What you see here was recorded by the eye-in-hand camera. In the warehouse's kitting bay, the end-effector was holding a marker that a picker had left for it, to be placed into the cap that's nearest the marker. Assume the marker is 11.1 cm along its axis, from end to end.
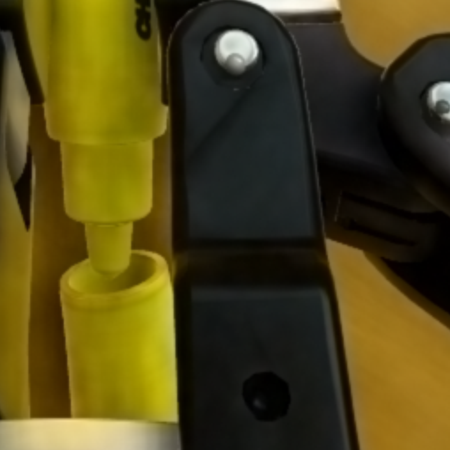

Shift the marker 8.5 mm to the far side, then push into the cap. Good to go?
Not yet. Tilt the marker's rear end 8 degrees left, pivoting on its leading end. Then make that move, and guide it straight in.

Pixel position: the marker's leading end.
(109, 281)

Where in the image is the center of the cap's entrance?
(113, 272)

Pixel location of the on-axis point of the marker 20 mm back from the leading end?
(106, 124)

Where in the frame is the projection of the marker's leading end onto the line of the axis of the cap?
(110, 255)

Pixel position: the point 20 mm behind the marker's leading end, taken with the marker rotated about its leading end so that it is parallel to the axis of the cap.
(85, 128)

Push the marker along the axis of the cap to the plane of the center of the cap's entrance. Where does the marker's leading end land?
(113, 300)
